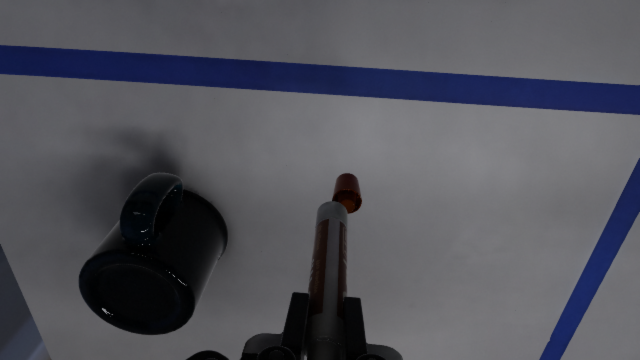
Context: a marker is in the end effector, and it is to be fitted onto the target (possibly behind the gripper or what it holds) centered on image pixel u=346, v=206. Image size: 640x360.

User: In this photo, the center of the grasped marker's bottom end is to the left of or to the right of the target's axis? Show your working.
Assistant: Leading end at x=332, y=213, target at x=346, y=206
Gap along the axis ≈ 11.8 mm
Pushed straight on, it lands at x=332, y=202
Its miss has a component of 14.2 px to the left
Scale that way ≈ 1.68 px/mm
Offset = 14.2 / 1.68 = 8.5 mm
So: left

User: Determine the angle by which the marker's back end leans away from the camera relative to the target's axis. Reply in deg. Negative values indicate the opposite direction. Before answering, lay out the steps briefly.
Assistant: If it were straight, the marker would be seen about 35° from end-on
It's seen about 34° from end-on
Its back end leans 35 - 34 = 1° nearer to the camera, so its leading end points further from the camera
So: -1

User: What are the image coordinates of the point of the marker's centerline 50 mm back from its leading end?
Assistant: x=328, y=274

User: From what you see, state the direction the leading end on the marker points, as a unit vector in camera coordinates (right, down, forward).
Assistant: [0.06, -0.49, 0.87]

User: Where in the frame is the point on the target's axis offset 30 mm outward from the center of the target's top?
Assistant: x=347, y=237

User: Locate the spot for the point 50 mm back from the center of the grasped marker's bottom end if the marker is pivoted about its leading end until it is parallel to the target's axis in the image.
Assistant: x=329, y=275
